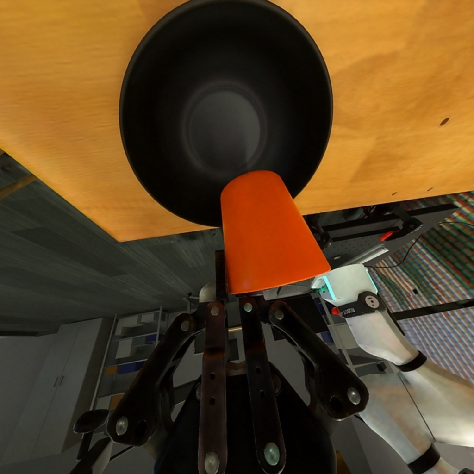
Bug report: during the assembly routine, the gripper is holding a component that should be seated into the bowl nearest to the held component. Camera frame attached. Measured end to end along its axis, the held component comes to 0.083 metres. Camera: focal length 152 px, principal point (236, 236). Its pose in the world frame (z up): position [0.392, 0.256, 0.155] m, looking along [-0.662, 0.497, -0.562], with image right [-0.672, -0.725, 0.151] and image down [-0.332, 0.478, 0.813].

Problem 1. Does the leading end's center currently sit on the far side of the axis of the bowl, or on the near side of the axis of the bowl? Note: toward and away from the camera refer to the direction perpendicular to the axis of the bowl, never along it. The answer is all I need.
far side
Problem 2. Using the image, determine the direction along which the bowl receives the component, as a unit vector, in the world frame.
[0.00, 0.00, -1.00]
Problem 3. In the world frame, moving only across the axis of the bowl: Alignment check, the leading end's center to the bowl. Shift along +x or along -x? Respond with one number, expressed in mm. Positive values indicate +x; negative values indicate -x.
+17.2
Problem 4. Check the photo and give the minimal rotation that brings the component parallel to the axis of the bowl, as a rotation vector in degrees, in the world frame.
[9, 18, 0]
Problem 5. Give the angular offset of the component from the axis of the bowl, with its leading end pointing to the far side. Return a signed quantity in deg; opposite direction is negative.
-20.3
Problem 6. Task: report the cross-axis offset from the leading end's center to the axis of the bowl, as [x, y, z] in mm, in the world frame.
[17.2, 1.2, 0.0]
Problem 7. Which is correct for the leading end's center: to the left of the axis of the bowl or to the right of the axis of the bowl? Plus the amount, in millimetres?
right, 9.1 mm
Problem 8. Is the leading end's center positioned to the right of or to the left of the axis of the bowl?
right
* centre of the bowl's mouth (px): (233, 168)
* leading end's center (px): (249, 189)
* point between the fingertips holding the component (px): (228, 254)
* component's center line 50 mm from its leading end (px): (265, 240)
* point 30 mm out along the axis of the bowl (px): (238, 189)
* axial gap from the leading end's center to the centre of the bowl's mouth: 16.3 mm
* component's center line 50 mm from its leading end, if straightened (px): (263, 232)
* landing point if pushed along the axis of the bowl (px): (246, 178)
